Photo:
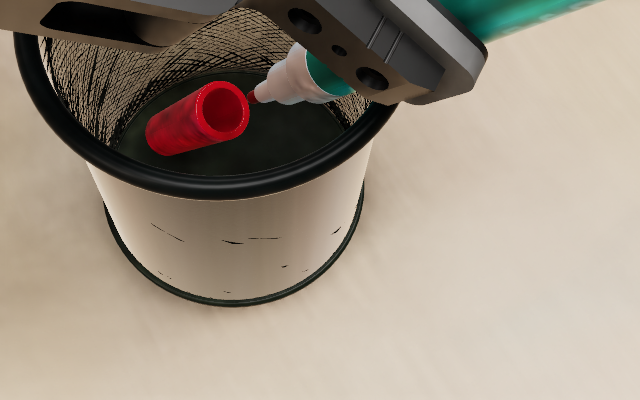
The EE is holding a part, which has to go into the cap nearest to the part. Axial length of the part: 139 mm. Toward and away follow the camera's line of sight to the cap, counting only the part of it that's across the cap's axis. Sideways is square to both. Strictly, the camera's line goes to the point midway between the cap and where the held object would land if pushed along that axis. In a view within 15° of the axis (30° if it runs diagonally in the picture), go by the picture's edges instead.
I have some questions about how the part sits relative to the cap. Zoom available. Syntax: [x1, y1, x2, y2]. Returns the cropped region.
[190, 30, 330, 170]
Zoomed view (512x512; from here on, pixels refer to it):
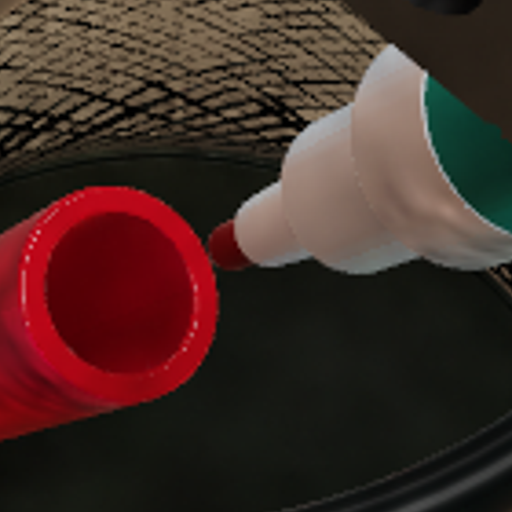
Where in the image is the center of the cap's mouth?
(121,293)
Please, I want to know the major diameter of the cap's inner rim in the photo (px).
164
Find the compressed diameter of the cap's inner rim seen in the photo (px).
144
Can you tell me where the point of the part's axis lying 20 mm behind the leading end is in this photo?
(351,194)
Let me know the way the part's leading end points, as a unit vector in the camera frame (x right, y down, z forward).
[-0.51, 0.09, 0.86]
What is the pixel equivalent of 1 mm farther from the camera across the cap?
11.7
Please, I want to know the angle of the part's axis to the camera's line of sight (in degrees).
29
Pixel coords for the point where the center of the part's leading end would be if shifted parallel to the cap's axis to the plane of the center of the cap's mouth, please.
(156,278)
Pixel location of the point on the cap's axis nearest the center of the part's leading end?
(186,266)
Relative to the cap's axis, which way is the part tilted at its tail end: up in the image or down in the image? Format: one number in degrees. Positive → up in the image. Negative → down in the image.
0
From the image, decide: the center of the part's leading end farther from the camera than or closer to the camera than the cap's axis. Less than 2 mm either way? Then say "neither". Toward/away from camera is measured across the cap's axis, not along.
farther
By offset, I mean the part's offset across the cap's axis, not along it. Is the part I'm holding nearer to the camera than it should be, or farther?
It's farther than it should be.
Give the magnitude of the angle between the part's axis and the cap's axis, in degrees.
1
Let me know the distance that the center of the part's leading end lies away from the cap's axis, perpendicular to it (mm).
3.3
